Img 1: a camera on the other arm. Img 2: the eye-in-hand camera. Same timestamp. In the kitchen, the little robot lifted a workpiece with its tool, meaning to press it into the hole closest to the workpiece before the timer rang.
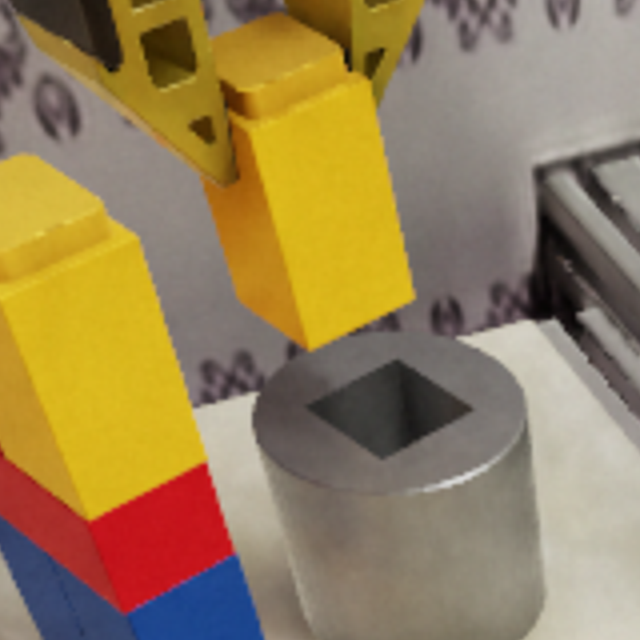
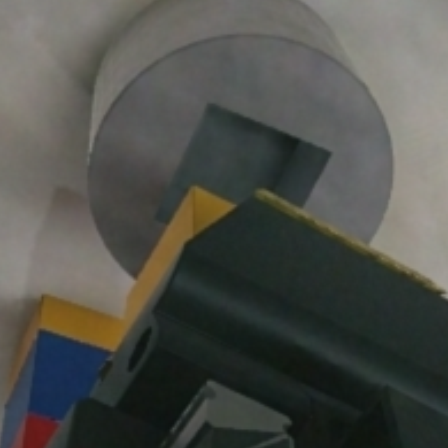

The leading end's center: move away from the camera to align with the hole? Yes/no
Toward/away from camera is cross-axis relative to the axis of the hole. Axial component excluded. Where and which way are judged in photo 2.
no
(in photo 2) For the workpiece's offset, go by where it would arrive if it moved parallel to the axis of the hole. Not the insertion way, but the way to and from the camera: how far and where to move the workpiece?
7 mm closer to the camera
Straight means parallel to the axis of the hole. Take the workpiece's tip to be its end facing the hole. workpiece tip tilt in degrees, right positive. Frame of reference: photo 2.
3
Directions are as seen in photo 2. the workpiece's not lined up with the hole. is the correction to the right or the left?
to the right
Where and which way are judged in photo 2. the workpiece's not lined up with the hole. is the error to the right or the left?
to the left
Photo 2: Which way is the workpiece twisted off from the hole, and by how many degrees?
Clockwise, 4°
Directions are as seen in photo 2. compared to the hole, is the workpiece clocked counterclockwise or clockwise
clockwise
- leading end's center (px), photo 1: (326, 300)
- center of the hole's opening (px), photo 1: (389, 408)
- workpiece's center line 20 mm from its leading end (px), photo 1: (298, 192)
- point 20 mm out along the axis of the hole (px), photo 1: (372, 315)
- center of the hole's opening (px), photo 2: (242, 186)
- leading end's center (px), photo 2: (222, 272)
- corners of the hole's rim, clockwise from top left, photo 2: (208, 101), (333, 152), (273, 263), (153, 219)
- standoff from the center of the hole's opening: 25 mm
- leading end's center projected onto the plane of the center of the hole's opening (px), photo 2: (213, 219)
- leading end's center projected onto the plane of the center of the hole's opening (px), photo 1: (352, 420)
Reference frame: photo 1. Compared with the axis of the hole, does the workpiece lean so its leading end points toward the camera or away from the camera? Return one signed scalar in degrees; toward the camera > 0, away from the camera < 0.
+1
